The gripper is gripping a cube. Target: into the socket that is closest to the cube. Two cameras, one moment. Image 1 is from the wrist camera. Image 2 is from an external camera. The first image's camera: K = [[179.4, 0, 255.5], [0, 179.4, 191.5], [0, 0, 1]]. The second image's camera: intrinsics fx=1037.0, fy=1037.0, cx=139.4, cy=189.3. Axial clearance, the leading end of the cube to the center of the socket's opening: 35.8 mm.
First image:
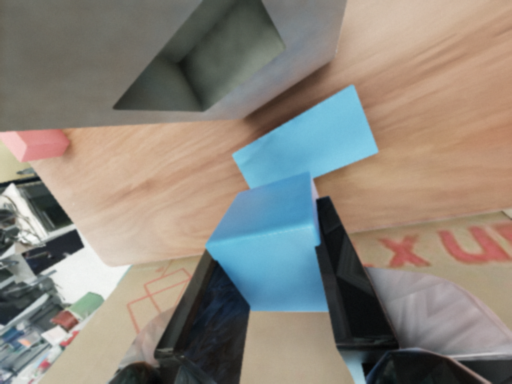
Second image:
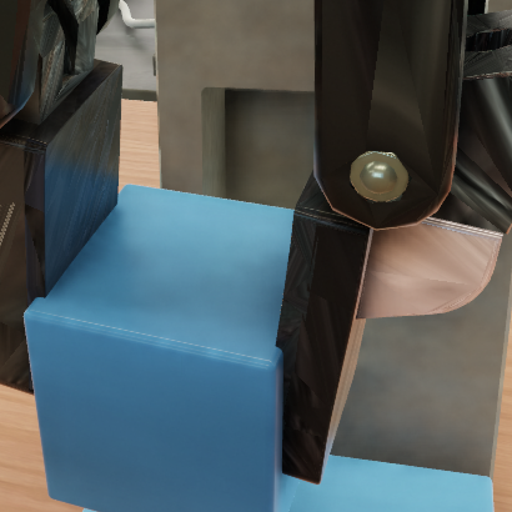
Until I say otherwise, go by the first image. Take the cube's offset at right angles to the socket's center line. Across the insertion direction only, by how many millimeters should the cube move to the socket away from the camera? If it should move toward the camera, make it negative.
-2 mm
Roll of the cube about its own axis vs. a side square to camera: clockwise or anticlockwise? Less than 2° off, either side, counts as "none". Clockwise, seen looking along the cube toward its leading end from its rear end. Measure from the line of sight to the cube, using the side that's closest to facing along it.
Anticlockwise
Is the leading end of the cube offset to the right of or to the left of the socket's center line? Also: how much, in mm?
4 mm left
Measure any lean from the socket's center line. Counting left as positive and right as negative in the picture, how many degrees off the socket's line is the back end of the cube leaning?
2°
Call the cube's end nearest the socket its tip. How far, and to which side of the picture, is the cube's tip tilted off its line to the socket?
2° to the right
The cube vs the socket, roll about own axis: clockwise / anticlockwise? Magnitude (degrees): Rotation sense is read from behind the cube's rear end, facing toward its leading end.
2° clockwise
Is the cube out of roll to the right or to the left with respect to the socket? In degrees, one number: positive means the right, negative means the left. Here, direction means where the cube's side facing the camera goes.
2
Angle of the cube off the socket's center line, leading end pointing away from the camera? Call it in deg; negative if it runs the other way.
-10
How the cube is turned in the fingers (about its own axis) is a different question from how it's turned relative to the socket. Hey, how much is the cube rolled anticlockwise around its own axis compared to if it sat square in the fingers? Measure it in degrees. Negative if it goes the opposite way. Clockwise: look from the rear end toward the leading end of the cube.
6
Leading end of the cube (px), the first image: (262, 203)
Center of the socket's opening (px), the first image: (212, 74)
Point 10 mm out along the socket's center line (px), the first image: (232, 112)
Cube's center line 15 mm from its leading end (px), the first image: (280, 240)
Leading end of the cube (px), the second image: (230, 289)
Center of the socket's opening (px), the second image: (303, 191)
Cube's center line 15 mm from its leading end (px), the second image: (193, 357)
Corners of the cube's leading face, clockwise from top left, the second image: (124, 179), (342, 214), (332, 395), (136, 351)
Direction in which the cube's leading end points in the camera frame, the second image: [0.38, -0.49, 0.79]
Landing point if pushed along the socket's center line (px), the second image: (275, 190)
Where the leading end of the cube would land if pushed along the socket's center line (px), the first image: (200, 85)
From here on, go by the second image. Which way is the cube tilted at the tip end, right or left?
Right
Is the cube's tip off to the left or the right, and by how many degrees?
The right, 3°
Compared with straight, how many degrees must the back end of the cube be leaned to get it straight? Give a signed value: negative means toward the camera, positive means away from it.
-10°
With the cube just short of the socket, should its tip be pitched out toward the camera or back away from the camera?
Back away from the camera
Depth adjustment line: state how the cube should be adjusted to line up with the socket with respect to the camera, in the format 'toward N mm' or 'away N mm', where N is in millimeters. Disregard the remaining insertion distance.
toward 2 mm
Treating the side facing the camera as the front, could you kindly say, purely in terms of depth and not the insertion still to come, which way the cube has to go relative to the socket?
Toward the front
